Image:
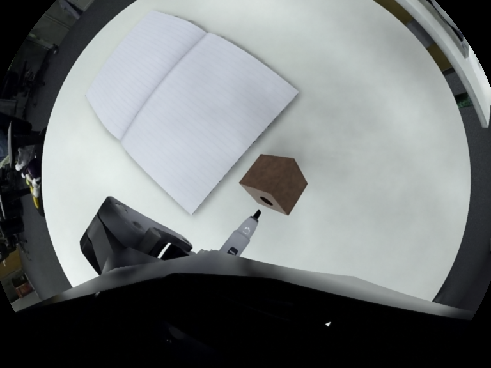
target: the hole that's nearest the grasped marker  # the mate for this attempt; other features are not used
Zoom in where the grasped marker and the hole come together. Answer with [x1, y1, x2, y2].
[200, 190, 300, 290]
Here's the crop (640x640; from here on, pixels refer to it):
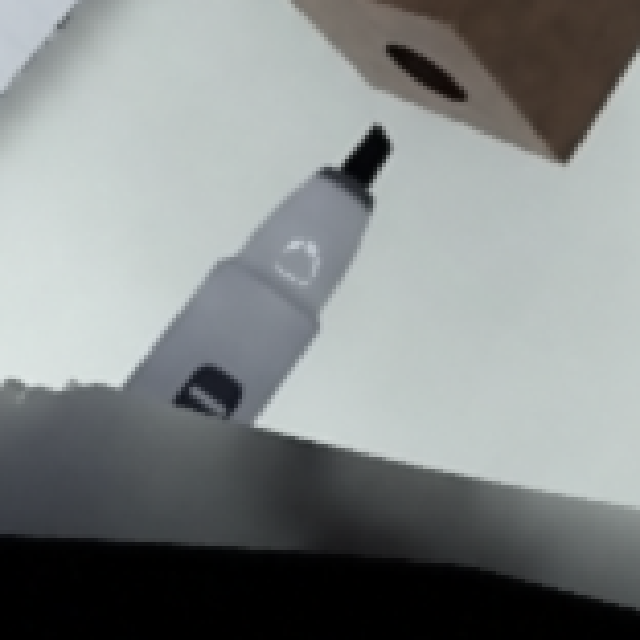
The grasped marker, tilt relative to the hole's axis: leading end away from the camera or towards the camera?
Away
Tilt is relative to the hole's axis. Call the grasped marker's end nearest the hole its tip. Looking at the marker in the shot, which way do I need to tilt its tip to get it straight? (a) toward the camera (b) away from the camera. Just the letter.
a
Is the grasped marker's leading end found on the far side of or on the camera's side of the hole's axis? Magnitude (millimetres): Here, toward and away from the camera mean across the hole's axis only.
Can't tell exactly from this view: somewhere between 9.0 mm to the camera's side and 2.0 mm to the far side. A closer look or another angle would help.
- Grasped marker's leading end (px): (385, 133)
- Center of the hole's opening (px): (425, 72)
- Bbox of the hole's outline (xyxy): [385, 43, 467, 101]
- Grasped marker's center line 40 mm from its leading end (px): (211, 373)
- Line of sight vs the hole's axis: 75.8°
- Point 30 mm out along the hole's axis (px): (303, 247)
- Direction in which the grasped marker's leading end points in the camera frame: [0.58, -0.74, 0.34]
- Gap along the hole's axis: 11.1 mm
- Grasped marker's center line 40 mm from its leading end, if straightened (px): (213, 373)
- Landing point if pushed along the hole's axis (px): (430, 69)
